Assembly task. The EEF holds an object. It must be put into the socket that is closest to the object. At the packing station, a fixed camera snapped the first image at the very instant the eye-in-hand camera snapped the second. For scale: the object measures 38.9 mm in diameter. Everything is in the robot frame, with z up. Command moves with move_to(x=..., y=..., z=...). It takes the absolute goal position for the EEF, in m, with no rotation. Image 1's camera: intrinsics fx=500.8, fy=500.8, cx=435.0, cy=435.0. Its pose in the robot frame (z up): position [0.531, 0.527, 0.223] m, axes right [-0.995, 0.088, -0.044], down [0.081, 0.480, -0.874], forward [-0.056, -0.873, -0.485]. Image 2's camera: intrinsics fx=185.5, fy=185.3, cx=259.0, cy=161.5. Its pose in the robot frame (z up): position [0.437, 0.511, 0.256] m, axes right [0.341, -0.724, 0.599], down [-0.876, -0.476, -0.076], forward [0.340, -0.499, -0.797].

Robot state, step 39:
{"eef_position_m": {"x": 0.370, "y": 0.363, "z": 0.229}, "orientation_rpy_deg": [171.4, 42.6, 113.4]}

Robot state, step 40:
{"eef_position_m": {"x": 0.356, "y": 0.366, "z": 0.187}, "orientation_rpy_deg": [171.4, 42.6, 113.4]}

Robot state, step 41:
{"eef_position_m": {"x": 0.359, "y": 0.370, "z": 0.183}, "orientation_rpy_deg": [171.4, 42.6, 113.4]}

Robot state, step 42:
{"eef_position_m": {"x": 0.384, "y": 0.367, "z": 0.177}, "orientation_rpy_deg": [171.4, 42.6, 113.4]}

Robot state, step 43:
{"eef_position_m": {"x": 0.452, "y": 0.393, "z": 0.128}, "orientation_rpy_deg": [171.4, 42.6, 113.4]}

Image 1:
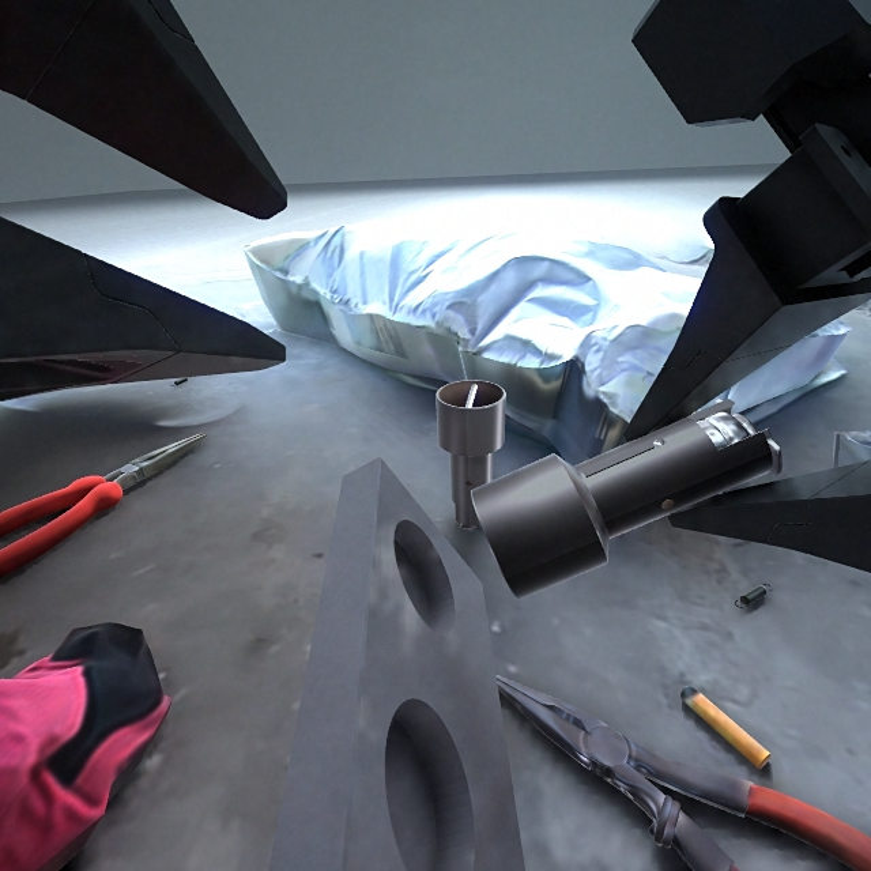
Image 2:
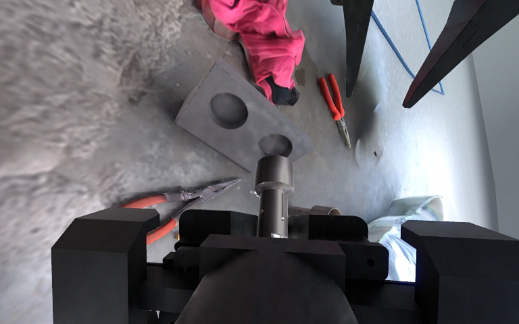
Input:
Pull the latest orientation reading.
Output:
[171.4, 42.6, 113.4]
